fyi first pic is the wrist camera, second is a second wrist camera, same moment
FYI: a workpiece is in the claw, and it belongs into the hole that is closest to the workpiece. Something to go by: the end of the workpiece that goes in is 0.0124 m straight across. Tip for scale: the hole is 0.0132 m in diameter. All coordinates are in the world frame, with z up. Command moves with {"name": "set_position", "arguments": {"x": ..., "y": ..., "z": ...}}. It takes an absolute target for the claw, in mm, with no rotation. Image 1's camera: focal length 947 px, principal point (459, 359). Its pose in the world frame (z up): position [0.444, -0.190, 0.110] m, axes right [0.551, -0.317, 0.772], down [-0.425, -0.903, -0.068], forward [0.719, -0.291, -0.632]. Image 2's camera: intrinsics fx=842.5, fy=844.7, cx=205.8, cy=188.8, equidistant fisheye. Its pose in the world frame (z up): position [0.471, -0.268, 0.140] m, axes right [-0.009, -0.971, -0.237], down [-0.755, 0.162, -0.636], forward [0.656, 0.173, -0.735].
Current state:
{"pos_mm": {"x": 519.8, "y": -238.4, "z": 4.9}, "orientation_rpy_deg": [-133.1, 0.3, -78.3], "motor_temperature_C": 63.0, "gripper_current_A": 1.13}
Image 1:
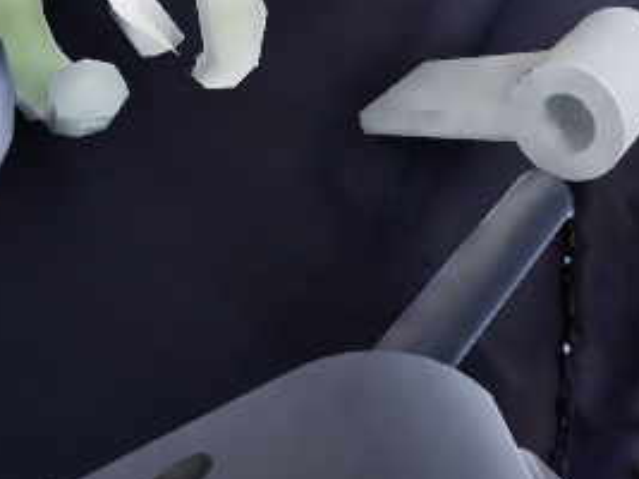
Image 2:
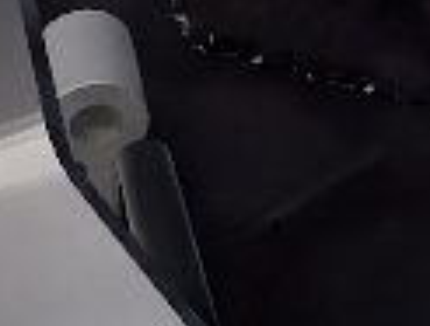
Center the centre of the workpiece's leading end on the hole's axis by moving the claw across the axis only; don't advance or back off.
{"name": "set_position", "arguments": {"x": 518.0, "y": -229.7, "z": 7.4}}
